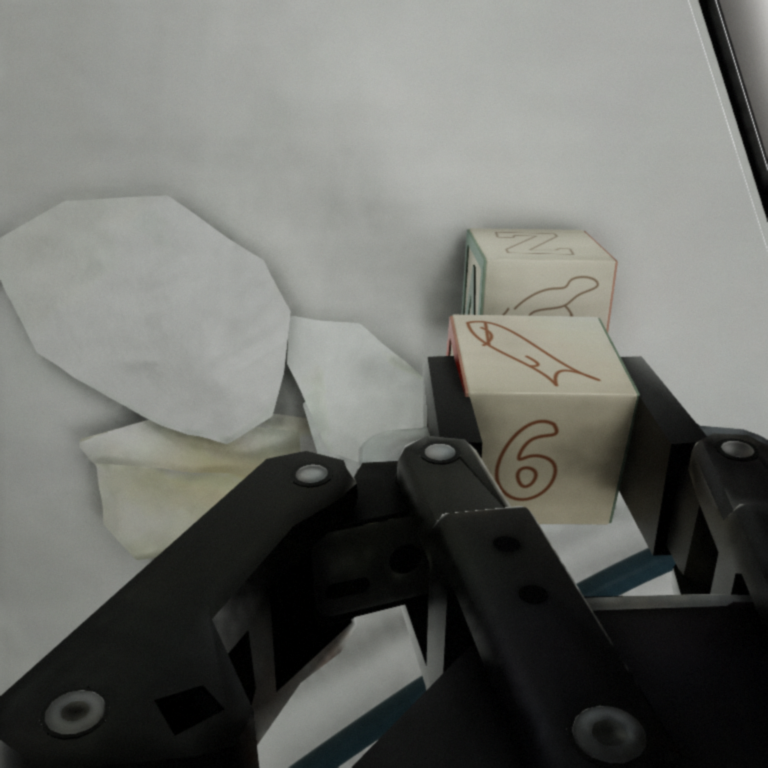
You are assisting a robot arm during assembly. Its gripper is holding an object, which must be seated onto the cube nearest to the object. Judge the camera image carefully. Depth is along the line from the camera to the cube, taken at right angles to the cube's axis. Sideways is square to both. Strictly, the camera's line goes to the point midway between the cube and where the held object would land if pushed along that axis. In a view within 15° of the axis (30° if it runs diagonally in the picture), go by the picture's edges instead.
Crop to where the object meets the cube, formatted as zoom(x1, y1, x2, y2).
zoom(350, 140, 710, 500)
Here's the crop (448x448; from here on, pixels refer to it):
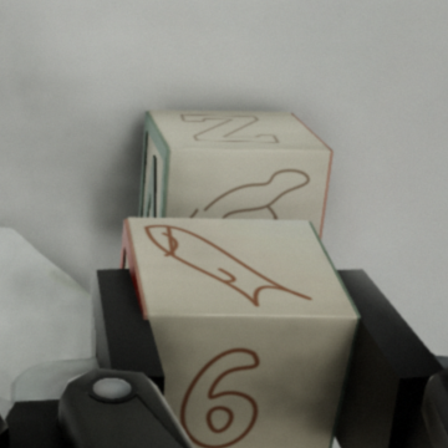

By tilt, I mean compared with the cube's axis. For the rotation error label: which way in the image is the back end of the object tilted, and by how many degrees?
Left, 5°

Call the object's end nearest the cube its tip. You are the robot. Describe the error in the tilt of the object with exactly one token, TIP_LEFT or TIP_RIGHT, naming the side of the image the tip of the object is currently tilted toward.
TIP_RIGHT

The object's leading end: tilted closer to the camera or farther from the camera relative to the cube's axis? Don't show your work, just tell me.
closer

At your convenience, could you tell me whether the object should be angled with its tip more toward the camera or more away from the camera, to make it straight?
Away
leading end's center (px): (207, 295)
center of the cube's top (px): (242, 226)
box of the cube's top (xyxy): [155, 147, 335, 300]
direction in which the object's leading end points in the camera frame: [-0.03, -0.53, 0.85]
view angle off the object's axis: 33 deg
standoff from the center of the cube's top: 21.6 mm
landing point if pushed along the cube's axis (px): (185, 250)
